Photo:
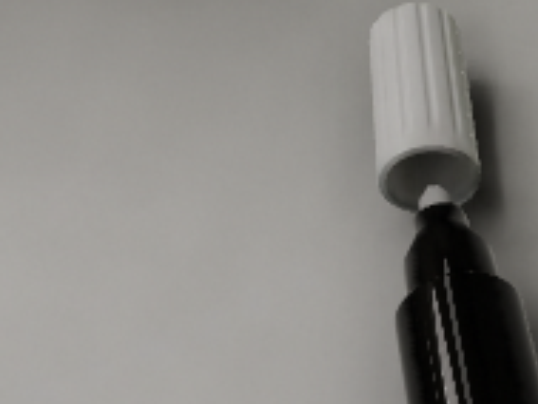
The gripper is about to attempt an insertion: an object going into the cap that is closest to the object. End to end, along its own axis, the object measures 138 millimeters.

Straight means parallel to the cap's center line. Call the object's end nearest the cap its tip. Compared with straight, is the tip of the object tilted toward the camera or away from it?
The tip is tilted 4.3° away from the camera.

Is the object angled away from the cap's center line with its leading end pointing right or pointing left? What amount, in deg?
left, 4.0°

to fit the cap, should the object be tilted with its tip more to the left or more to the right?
right

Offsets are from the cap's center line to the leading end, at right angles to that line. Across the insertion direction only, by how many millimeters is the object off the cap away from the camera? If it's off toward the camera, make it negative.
-2.7 mm

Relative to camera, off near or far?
Near
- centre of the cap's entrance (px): (429, 182)
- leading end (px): (432, 187)
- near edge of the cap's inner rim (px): (426, 151)
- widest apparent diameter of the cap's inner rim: 89 px
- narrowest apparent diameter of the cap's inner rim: 59 px
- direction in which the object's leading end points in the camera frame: [-0.19, -0.76, 0.62]
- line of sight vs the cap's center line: 48.8°
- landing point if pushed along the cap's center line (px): (430, 167)
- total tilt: 5.9°
